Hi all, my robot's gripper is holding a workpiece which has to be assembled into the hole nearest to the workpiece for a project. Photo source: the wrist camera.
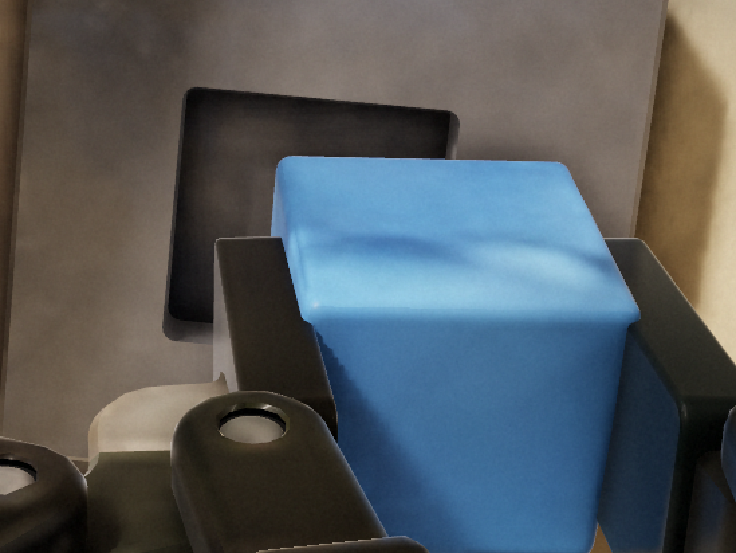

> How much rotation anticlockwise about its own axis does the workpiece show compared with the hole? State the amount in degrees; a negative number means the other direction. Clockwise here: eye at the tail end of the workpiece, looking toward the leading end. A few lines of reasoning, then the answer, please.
Across its leading end, its midline runs from (266, 271) to (547, 277)
Matched to the hole, that would run from (266, 266) to (546, 282)
So it's rolled about 2° anticlockwise
Final answer: 2

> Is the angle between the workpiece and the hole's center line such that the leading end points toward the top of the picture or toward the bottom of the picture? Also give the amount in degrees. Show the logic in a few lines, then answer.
Leading end at (407, 274)
20 mm back along its center line: (439, 382)
If it were straight, that would be at (423, 318)
The difference has a component of 67.0 px toward the bottom of the picture
At about 10.47 px/mm, that's 67.0 / 10.47 = 6.4 mm
Its tail end leans asin(6.4 / 20) = 19° that way, so its leading end points toward the top of the picture
Final answer: Up, 19 deg

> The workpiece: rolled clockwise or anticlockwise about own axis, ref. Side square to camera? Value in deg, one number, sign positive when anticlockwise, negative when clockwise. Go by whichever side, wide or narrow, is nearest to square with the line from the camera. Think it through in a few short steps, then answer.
Across its leading end, its midline runs from (266, 271) to (547, 277)
Square to the camera, that would run from (271, 314) to (546, 233)
So it's rolled about 20° clockwise
Final answer: -20

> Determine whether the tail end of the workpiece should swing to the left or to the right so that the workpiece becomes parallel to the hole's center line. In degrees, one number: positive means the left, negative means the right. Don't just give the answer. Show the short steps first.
Leading end at (407, 274)
20 mm back along its center line: (439, 382)
If it were straight, that would be at (423, 318)
The difference has a component of 19.7 px to the right
At about 10.84 px/mm, that's 19.7 / 10.84 = 1.8 mm
Its tail end leans asin(1.8 / 20) = 5° that way, so its leading end points to the left
Final answer: 5

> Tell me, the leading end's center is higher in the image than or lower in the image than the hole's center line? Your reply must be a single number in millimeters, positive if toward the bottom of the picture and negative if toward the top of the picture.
2.7

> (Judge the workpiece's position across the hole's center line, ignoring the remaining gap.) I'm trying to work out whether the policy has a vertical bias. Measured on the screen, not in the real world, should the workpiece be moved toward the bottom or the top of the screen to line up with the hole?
Top
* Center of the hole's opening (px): (308, 227)
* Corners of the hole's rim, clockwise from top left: (183, 85), (461, 111), (430, 366), (161, 339)
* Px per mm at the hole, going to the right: 9.1
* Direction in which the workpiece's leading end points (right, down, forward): [-0.04, -0.50, 0.86]
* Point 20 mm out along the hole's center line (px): (312, 263)

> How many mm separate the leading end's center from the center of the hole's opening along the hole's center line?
Unclear from nearly end-on: about 8 to 28 mm. A side view would help.
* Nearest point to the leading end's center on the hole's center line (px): (310, 247)
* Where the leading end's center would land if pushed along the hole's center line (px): (399, 252)
